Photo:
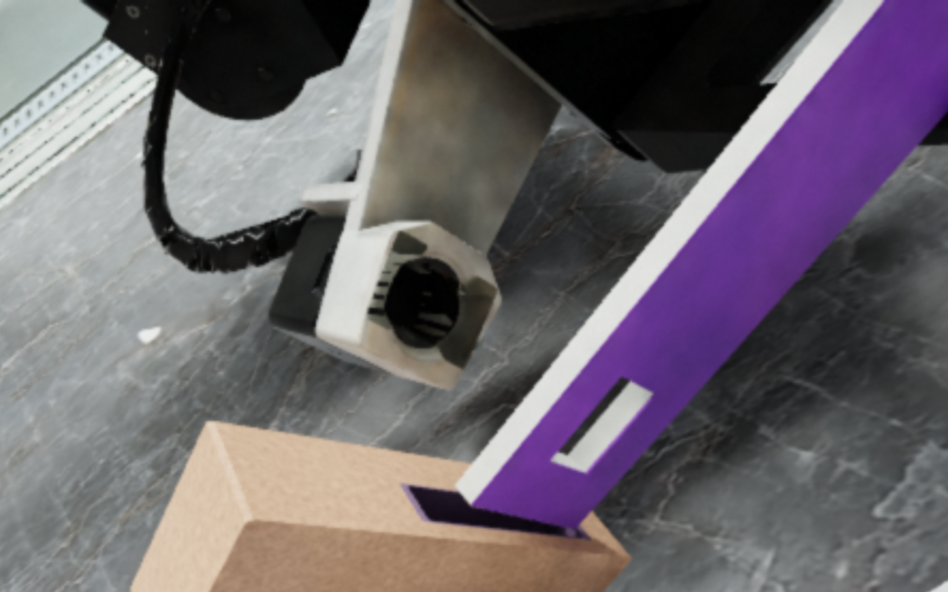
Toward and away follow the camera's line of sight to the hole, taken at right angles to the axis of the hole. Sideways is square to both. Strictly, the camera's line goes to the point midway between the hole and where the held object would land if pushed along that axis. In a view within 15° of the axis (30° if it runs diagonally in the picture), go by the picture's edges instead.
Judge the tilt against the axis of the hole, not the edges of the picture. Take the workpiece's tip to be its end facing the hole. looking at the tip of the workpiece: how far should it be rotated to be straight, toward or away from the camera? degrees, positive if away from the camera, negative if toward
+10°

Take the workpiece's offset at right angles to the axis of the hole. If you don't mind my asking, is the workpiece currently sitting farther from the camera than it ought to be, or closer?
closer

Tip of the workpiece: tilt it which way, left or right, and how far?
4° to the right

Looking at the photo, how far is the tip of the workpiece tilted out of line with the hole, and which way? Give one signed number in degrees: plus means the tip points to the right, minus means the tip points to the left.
-4°

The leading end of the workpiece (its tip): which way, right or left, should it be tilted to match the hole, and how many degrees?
Right, 4°

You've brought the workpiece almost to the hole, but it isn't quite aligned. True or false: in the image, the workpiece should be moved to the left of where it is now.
True
